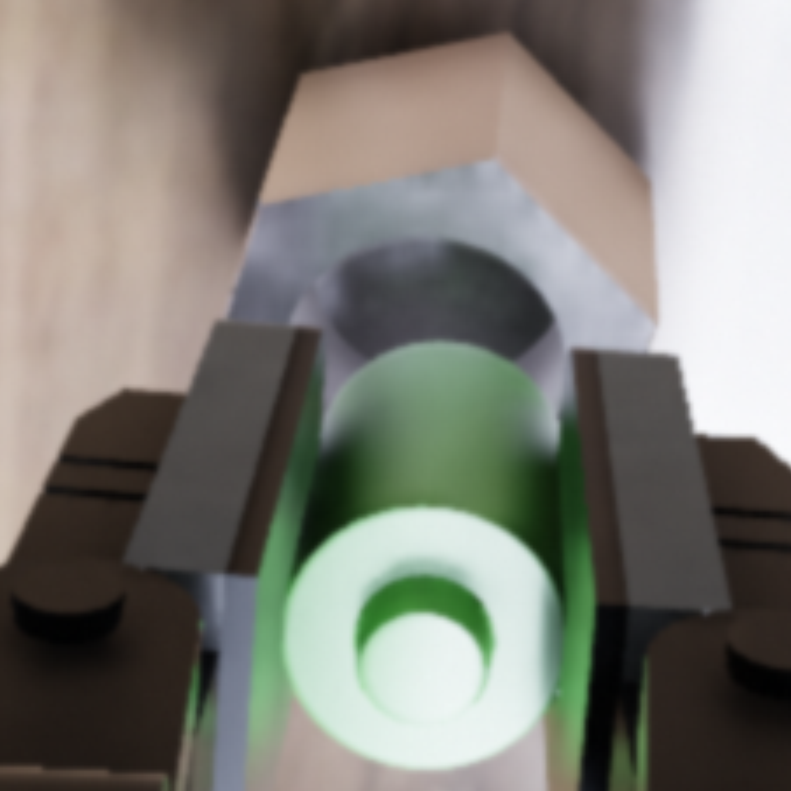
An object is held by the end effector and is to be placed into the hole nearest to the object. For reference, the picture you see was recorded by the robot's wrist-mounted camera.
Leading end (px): [441, 455]
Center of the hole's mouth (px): [424, 367]
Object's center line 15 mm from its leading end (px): [431, 561]
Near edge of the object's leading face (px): [456, 340]
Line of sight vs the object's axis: 24°
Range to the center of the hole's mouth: 16.8 cm
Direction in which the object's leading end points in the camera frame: [0.03, -0.22, 0.98]
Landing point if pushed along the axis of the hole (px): [445, 427]

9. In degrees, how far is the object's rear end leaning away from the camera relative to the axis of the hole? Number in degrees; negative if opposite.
-4

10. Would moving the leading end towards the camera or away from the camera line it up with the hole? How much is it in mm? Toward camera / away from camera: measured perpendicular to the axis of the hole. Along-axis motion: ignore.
4 mm towards

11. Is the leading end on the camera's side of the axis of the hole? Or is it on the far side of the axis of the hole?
Far side

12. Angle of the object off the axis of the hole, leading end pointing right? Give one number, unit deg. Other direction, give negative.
-1
